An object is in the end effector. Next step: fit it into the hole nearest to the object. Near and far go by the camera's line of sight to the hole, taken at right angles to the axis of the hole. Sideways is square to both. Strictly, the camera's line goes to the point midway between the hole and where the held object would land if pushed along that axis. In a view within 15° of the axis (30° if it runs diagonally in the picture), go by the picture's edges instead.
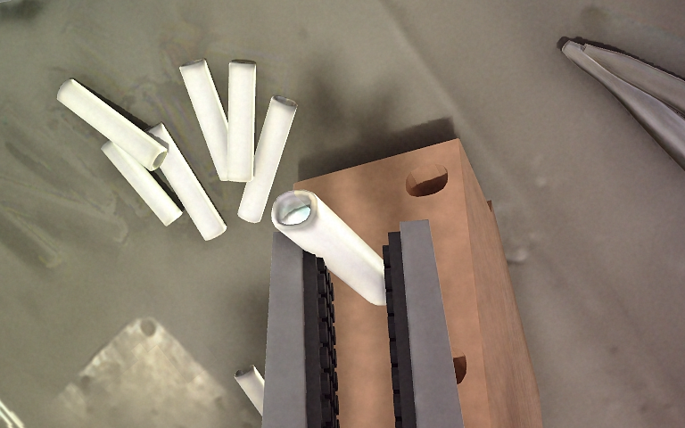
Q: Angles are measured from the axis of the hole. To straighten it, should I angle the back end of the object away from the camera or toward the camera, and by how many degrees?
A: Away from the camera, 13 degrees
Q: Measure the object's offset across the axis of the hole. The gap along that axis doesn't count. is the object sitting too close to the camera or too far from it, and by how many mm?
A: too far from the camera, 4 mm
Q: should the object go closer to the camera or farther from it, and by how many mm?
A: closer to the camera, 4 mm
